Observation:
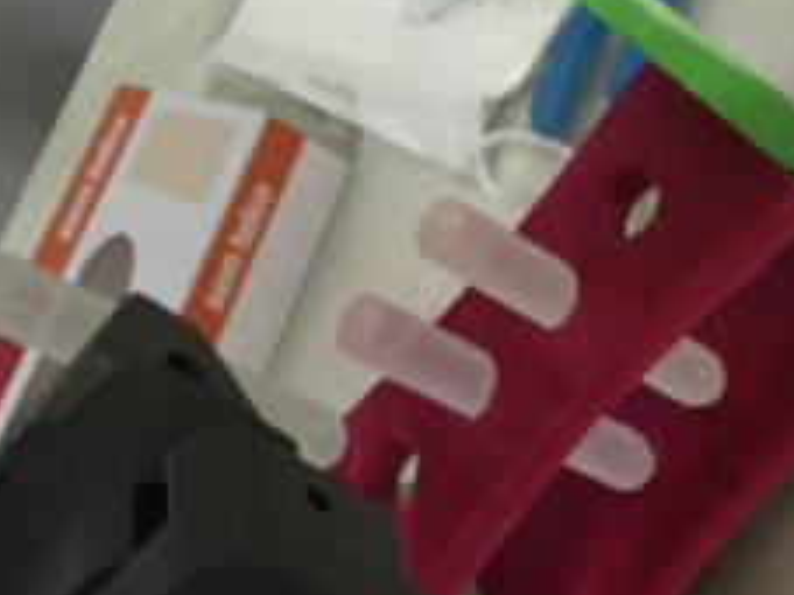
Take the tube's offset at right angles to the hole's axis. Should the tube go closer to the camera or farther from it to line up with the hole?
Closer
